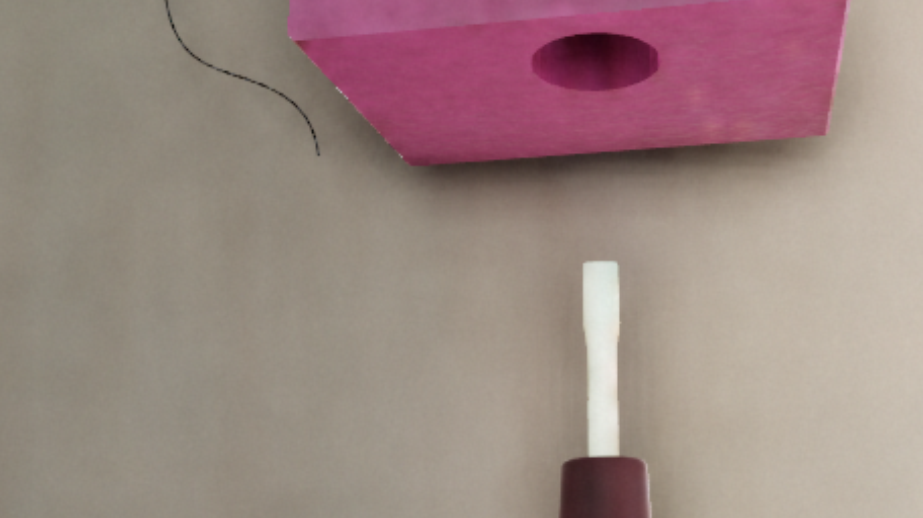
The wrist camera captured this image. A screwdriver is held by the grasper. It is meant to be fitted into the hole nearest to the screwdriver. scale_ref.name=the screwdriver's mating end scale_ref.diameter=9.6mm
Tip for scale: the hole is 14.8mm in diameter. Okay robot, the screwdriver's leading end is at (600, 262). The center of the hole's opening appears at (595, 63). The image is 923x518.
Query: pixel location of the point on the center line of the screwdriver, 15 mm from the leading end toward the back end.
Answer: (602, 395)
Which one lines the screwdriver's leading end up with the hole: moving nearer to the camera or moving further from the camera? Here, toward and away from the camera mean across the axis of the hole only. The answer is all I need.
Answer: nearer
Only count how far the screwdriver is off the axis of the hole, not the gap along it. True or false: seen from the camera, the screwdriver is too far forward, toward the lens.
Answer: False
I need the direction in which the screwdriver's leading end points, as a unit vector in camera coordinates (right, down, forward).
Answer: [-0.02, -0.97, 0.23]
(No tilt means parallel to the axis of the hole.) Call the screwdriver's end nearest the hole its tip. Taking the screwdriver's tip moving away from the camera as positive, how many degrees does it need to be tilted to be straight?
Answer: -2°
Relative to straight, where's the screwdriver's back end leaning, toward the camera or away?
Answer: It's leaning toward the camera.
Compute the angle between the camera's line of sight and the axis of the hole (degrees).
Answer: 65
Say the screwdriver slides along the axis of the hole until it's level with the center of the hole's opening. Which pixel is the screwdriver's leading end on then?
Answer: (595, 72)
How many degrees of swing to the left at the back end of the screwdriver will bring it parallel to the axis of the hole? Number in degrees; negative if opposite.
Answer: 0
